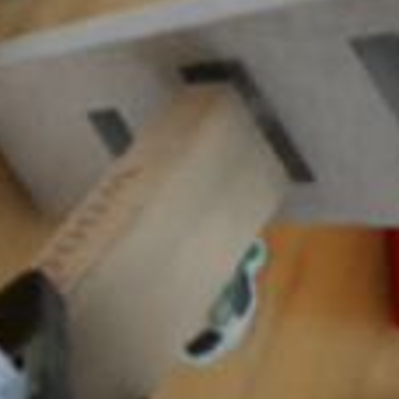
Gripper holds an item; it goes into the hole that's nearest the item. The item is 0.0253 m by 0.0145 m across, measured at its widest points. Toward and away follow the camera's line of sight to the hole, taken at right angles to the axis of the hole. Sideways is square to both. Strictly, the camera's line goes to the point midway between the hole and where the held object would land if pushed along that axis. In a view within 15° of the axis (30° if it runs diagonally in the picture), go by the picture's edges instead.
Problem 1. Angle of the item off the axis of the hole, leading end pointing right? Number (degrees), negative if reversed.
-2.9
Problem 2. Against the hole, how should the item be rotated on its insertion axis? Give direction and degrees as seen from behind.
Anticlockwise 5.4°
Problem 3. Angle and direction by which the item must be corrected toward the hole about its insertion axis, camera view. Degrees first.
5.4° counterclockwise
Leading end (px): [237, 131]
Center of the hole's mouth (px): [245, 123]
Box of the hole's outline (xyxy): [177, 57, 317, 182]
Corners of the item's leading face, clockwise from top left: [181, 82], [233, 80], [294, 182], [240, 179]
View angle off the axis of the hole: 57.0°
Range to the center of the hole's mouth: 19.9 cm
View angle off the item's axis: 57.2°
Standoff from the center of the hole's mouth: 2.9 mm
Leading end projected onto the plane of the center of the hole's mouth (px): [245, 122]
